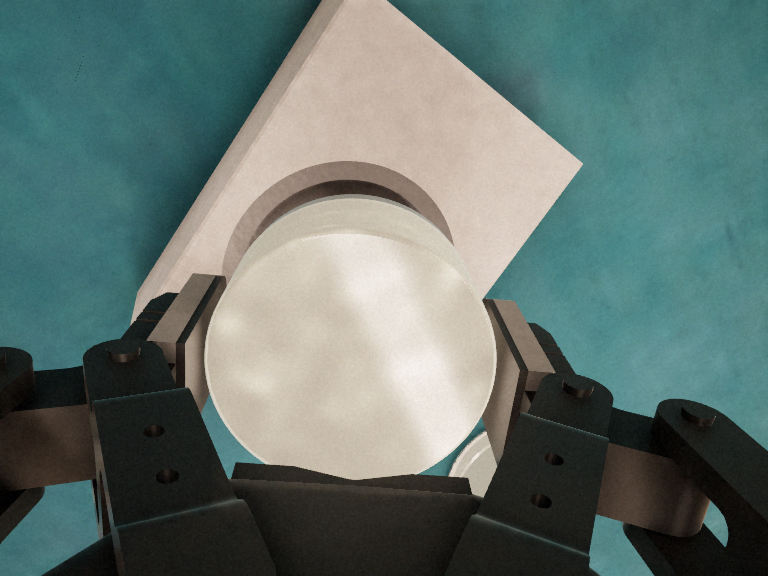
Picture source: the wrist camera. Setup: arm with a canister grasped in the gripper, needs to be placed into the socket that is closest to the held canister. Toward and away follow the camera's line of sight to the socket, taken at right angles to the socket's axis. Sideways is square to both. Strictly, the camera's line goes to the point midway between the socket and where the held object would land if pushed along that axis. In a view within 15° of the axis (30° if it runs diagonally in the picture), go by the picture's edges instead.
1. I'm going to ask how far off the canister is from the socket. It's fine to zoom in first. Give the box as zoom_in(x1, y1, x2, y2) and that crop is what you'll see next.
zoom_in(130, 10, 580, 460)
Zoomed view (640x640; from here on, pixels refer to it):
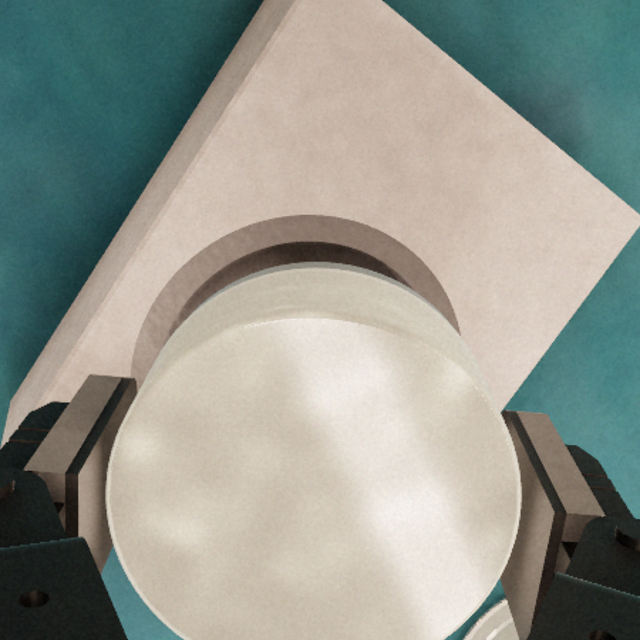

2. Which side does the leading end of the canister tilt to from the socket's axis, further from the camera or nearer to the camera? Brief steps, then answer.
Leading end at (317, 426)
30 mm back along its center line: (315, 510)
If it were straight, that would be at (363, 512)
The difference has a component of 22.0 px nearer to the camera
At about 6.17 px/mm, that's 22.0 / 6.17 = 3.6 mm
Its tail end leans asin(3.6 / 30) = 7° that way, so its leading end points further from the camera
=> Further

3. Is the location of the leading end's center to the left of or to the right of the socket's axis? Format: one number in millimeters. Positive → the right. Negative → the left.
-1.5

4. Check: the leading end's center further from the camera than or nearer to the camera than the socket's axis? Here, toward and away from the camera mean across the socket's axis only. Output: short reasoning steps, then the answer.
Leading end at (317, 426), socket at (303, 383)
Gap along the axis ≈ 31.8 mm
Pushed straight in, it lands at (283, 361)
Its miss has a component of 28.4 px nearer to the camera
Scale that way ≈ 4.61 px/mm
Offset = 28.4 / 4.61 = 6.2 mm
=> Nearer

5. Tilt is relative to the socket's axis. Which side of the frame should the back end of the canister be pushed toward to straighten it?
Right

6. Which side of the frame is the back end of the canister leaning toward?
Left
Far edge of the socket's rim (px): (362, 491)
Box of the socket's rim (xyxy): [156, 241, 439, 510]
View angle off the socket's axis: 24°
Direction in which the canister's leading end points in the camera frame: [-0.03, -0.36, 0.93]
